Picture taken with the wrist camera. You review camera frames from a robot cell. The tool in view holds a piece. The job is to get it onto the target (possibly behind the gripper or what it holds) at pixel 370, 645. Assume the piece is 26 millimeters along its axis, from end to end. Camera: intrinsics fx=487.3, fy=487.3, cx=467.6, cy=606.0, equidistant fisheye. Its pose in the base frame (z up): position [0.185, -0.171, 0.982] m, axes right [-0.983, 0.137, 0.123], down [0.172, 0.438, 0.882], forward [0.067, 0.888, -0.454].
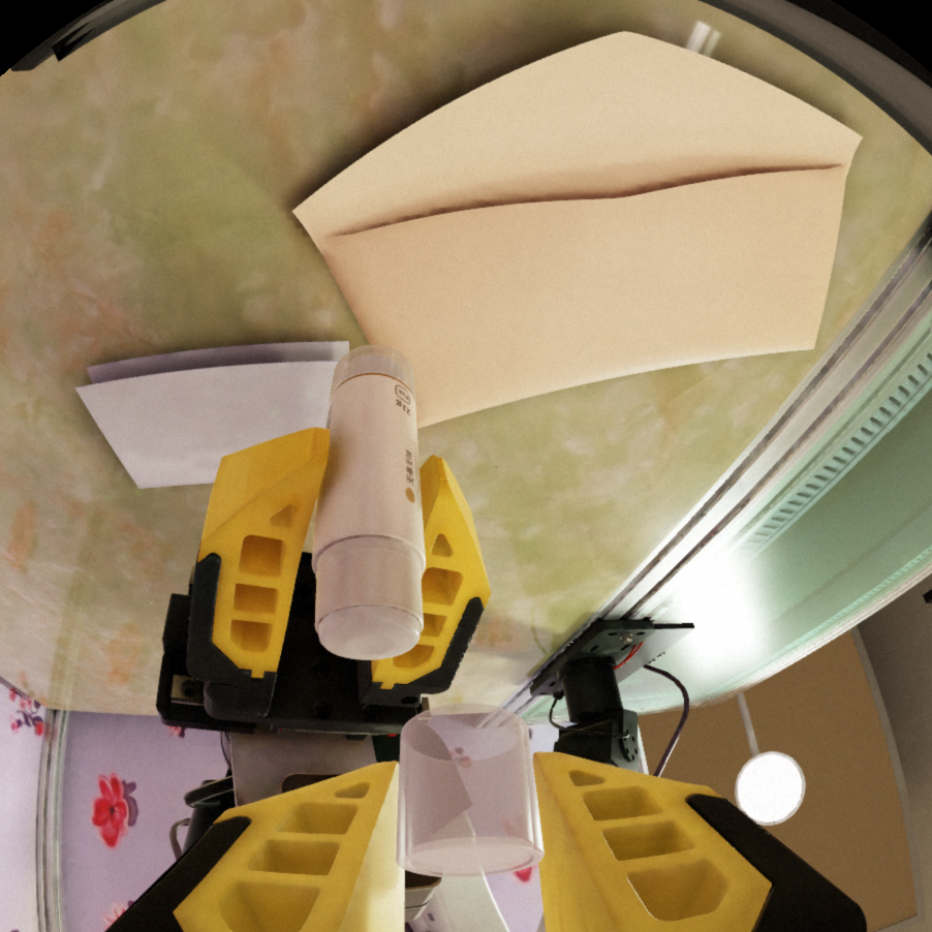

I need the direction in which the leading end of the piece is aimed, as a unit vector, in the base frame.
[-0.04, 0.29, -0.96]
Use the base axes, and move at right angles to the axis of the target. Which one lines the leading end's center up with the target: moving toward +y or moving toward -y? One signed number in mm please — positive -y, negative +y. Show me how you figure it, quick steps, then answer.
Move to the right ≈ -17.1 mm, along [-0.98, 0.21, 0.00]
Move further from the camera ≈ -5.3 mm, along [0.21, 0.98, 0.00]
y: -17.1 × 0.21 + -5.3 × 0.98 = -8.8 mm
Answer: 8.8
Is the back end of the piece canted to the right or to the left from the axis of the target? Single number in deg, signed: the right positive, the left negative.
-5
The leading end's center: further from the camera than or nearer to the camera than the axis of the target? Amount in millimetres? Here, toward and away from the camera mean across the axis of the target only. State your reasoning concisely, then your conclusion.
Leading end at (464, 735), target at (370, 645)
Gap along the axis ≈ 19.0 mm
Pushed straight on, it lands at (453, 648)
Its miss has a component of 10.0 px further from the camera
Scale that way ≈ 1.89 px/mm
Offset = 10.0 / 1.89 = 5.3 mm
Answer: further, 5.3 mm
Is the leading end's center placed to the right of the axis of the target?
yes
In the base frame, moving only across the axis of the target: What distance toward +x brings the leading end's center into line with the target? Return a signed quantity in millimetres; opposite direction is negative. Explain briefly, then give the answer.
Move to the right ≈ -17.1 mm, along [-0.98, 0.21, 0.00]
Move further from the camera ≈ -5.3 mm, along [0.21, 0.98, 0.00]
x: -17.1 × -0.98 + -5.3 × 0.21 = 15.6 mm
Answer: 15.6
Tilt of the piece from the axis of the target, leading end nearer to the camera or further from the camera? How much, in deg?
further, 16 deg
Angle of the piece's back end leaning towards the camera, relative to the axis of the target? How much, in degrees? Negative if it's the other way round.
16
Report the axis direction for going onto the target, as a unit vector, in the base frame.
[0.00, 0.00, -1.00]
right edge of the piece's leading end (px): (527, 733)
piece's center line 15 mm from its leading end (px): (467, 806)
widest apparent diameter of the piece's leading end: 128 px
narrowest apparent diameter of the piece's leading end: 60 px
